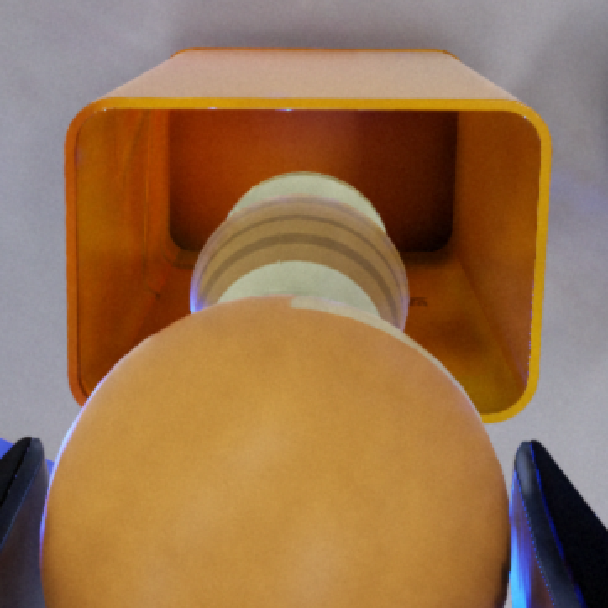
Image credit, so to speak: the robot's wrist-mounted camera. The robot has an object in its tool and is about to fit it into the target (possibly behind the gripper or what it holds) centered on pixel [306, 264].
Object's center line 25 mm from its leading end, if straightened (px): (300, 299)

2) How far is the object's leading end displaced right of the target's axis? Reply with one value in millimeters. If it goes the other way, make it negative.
-0.5
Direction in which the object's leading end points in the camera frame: [-0.01, -0.21, 0.98]

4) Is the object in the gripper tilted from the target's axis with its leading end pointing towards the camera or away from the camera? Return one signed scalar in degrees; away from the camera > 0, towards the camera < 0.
-3
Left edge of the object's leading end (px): (218, 248)
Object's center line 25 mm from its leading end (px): (299, 307)
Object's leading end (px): (303, 254)
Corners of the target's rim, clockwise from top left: (69, 106), (542, 110), (530, 414), (79, 413)

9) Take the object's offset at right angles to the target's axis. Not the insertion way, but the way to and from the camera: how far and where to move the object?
2.5 mm farther from the camera

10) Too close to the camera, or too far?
Too close.
